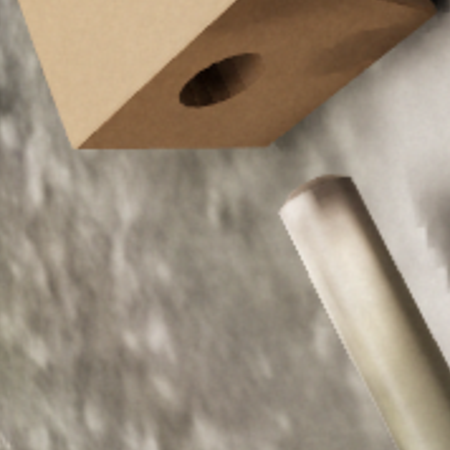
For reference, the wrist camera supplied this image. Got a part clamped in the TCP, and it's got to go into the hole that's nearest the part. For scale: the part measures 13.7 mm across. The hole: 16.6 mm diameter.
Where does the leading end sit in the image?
(310, 185)
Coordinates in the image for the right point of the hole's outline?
(267, 59)
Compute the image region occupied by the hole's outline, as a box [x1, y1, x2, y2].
[179, 52, 267, 107]
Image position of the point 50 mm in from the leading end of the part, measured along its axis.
(442, 443)
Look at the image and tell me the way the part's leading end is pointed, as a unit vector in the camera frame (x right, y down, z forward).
[-0.44, -0.84, 0.32]
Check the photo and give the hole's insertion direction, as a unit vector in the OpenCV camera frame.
[-0.45, -0.81, 0.38]
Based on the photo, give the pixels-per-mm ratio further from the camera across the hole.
2.3
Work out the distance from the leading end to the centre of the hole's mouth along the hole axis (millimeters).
21.3 mm
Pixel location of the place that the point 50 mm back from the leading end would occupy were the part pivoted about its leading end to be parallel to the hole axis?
(447, 443)
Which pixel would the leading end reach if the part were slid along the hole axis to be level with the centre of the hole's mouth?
(259, 83)
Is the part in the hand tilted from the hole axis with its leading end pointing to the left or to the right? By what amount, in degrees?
right, 1°
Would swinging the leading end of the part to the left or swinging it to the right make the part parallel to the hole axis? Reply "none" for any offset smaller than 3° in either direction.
none
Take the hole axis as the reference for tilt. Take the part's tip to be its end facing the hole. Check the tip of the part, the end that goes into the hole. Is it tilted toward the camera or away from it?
Toward the camera
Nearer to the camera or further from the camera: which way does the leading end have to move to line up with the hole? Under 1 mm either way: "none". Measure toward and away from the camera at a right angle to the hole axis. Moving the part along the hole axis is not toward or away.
nearer
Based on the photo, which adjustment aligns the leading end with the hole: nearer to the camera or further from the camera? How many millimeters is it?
nearer, 8.3 mm
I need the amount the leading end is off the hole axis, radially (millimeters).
10.0 mm
